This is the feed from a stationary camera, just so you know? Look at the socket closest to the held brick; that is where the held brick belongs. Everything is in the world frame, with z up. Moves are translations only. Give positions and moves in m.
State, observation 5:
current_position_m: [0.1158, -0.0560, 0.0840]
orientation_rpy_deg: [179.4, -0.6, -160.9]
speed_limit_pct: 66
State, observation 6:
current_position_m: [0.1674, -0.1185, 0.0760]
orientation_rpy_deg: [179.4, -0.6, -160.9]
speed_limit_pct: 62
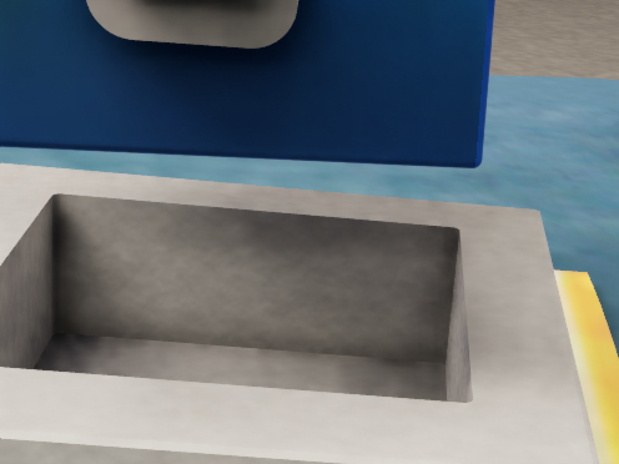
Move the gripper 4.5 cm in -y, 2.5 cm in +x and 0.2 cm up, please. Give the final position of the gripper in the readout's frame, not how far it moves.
[0.1924, -0.1635, 0.0780]
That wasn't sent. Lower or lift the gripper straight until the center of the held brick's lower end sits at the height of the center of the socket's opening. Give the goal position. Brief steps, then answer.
Now at [0.1674, -0.1185, 0.0760]
Move by [0.0000, 0.0000, -0.0292]
x: 0.1674 + 0.0000 = 0.1674
y: -0.1185 + 0.0000 = -0.1185
z: 0.0760 - 0.0292 = 0.0468
Answer: [0.1674, -0.1185, 0.0468]
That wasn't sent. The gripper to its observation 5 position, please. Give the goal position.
[0.1158, -0.0560, 0.0840]
